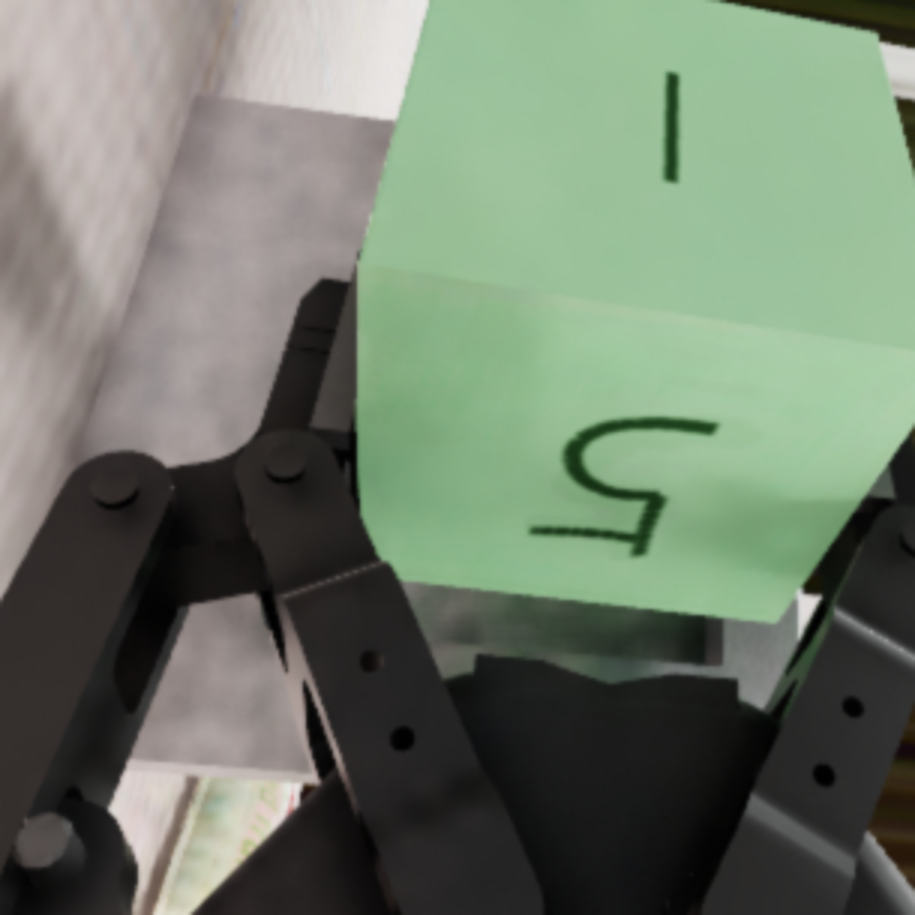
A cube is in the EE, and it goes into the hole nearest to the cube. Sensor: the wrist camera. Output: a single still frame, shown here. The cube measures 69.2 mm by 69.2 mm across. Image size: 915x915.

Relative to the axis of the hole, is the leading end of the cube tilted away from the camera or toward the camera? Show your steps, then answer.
Leading end at [581, 430]
50 mm back along its center line: [639, 230]
If it were straight, that would be at [616, 290]
The difference has a component of 69.6 px away from the camera
At about 5.83 px/mm, that's 69.6 / 5.83 = 11.9 mm
Its tail end leans asin(11.9 / 50) = 14° that way, so its leading end points toward the camera
Final answer: Toward
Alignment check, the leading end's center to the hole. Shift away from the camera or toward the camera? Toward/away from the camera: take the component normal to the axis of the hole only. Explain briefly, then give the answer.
Leading end at [581, 430], hole at [544, 462]
Gap along the axis ≈ 10.7 mm
Pushed straight in, it lands at [575, 452]
Its miss has a component of 16.7 px away from the camera
Scale that way ≈ 4.86 px/mm
Offset = 16.7 / 4.86 = 3.4 mm
Final answer: Toward
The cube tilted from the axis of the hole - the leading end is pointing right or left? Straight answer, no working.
Left
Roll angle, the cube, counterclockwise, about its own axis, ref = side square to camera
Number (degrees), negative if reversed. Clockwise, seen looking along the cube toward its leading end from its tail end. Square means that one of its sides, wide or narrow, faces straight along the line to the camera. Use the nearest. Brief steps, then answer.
Across its leading end, its midline runs from [390, 404] to [762, 455]
Square to the camera, that would run from [399, 378] to [762, 482]
So it's rolled about 10° counterclockwise
Final answer: 10
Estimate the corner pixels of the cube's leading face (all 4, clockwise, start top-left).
[419, 269], [751, 321], [777, 625], [353, 576]
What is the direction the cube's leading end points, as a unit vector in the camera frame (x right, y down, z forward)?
[-0.20, 0.63, 0.75]
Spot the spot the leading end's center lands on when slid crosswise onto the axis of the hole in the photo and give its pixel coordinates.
[548, 441]
